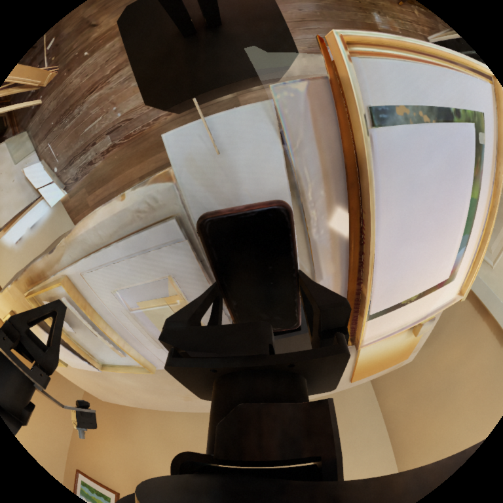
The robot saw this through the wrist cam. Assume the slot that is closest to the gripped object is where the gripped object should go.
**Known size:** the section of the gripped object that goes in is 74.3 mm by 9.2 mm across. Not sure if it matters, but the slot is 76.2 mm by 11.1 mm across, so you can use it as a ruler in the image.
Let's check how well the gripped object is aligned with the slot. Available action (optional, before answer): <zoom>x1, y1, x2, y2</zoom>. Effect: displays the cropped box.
<zoom>170, 150, 420, 400</zoom>
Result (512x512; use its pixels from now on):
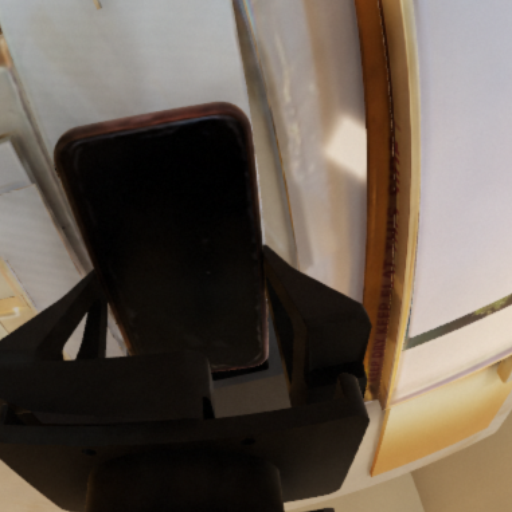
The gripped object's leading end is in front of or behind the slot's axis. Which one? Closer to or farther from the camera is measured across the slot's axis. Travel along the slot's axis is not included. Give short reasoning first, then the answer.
Leading end at [203, 368], slot at [207, 374]
Gap along the axis ≈ 20.1 mm
Pushed straight in, it lands at [210, 385]
Its miss has a component of 11.6 px toward the viewer
Scale that way ≈ 1.32 px/mm
Offset = 11.6 / 1.32 = 8.8 mm
=> In front
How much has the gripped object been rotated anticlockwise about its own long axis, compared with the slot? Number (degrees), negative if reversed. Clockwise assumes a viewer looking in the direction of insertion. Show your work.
Across its leading end, its midline runs from [150, 373] to [258, 361]
Matched to the slot, that would run from [150, 375] to [257, 359]
So it's rolled about 3° clockwise
=> -3
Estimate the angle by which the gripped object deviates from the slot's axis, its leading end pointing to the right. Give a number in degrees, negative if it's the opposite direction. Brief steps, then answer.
Leading end at [203, 368]
50 mm back along its center line: [190, 311]
If it were straight, that would be at [182, 313]
The difference has a component of 8.1 px to the right
At about 2.06 px/mm, that's 8.1 / 2.06 = 3.9 mm
Its back end leans asin(3.9 / 50) = 4° that way, so its leading end points to the left
=> -4
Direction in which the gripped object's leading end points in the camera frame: [0.20, 0.82, 0.54]
